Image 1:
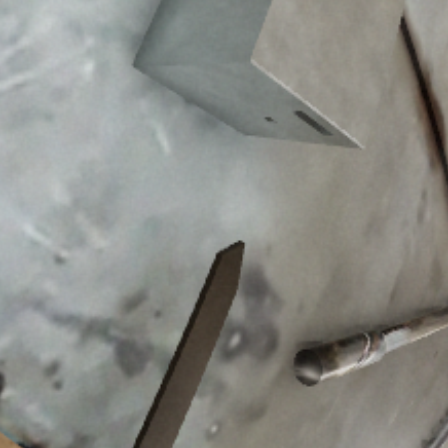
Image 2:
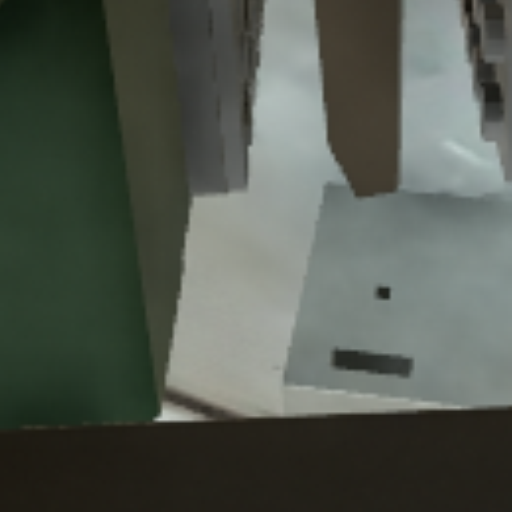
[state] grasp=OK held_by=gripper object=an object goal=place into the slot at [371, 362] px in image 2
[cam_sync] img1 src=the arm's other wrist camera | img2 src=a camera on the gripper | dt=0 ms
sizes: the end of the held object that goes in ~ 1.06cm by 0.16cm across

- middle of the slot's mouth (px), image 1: (312, 123)
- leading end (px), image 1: (240, 240)
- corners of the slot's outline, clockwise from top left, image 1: (289, 110), (301, 110), (334, 135), (322, 134)
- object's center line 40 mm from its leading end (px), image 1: (170, 409)
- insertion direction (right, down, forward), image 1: [0.36, -0.91, 0.19]
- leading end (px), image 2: (364, 196)
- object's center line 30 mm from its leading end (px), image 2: (358, 45)
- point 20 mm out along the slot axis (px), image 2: (368, 285)
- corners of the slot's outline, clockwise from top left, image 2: (333, 348), (413, 357), (410, 377), (329, 367)
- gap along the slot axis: 27 mm
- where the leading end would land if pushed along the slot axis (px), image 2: (369, 304)
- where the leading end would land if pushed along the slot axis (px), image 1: (283, 123)
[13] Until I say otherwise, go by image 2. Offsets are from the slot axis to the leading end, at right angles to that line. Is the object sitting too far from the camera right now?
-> Yes
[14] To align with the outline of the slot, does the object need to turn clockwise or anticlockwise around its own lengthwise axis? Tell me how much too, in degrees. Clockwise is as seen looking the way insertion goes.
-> anticlockwise, 11°
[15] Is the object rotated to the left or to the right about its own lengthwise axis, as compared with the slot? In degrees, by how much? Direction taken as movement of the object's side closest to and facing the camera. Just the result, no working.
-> left, 11°
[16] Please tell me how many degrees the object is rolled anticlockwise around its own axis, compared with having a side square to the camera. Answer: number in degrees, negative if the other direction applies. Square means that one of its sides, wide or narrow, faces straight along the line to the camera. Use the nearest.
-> -21
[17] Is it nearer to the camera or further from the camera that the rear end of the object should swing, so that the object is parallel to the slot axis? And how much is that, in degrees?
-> nearer, 1°
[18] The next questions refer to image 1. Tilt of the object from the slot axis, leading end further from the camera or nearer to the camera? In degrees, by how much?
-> nearer, 1°
